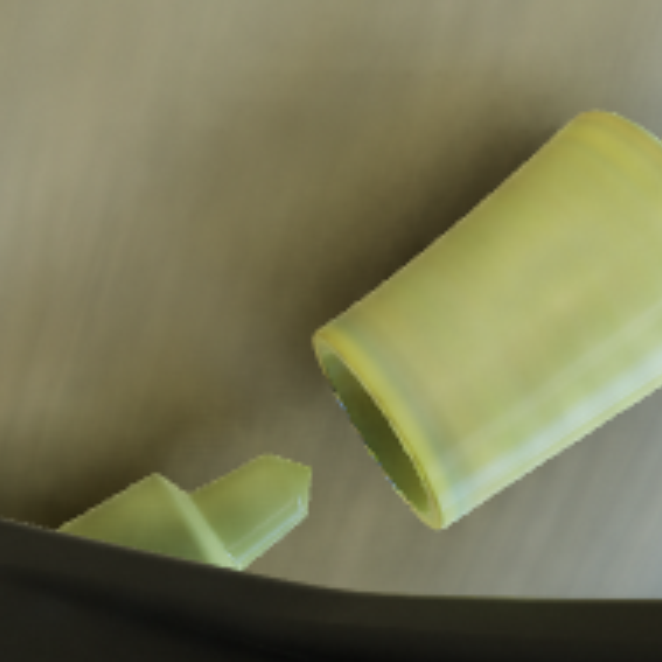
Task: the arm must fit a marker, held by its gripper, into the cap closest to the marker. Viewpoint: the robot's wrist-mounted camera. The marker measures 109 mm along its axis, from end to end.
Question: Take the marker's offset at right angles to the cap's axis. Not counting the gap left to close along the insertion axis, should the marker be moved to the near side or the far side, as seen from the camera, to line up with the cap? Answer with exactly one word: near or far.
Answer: near
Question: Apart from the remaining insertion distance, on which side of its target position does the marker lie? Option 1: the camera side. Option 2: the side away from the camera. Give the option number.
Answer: 2
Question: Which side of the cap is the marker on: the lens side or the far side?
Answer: the far side
